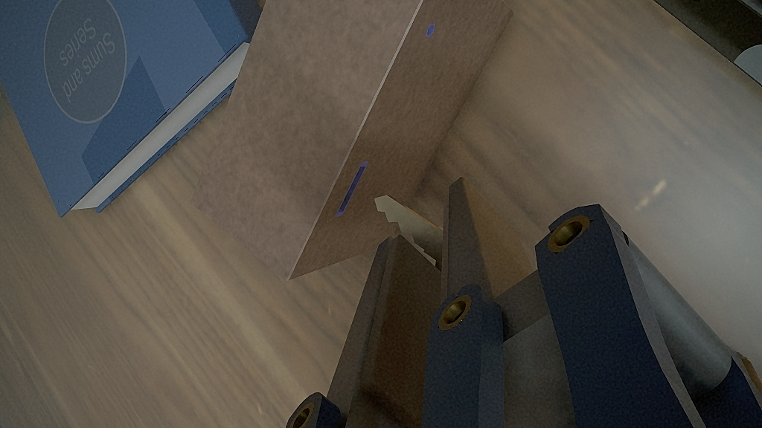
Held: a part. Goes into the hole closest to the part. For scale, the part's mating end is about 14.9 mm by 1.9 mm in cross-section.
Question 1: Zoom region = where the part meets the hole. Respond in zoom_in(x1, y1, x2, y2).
zoom_in(310, 100, 480, 270)
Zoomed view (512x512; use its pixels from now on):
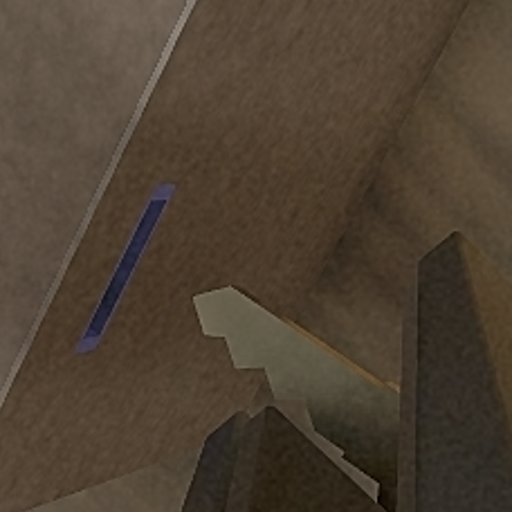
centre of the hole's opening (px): (124, 269)
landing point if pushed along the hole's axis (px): (124, 244)
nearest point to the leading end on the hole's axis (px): (196, 320)
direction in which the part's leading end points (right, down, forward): [-0.75, -0.55, 0.37]
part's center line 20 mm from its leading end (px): (359, 411)
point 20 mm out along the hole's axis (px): (279, 377)
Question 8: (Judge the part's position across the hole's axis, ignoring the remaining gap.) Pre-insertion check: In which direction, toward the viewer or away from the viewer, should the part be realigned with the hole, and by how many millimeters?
Away from the viewer, 3.7 mm
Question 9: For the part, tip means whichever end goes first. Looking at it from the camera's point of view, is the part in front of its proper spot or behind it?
front
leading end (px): (198, 294)
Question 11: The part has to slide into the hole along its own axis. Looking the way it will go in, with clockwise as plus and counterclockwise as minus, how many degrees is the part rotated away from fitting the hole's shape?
+3°
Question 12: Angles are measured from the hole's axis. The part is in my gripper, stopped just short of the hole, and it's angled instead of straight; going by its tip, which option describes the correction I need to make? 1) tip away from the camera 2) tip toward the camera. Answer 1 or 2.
2
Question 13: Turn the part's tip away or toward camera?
toward
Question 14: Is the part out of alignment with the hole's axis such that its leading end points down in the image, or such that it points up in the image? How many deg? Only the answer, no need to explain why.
up, 1°
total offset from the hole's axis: 4.3 mm
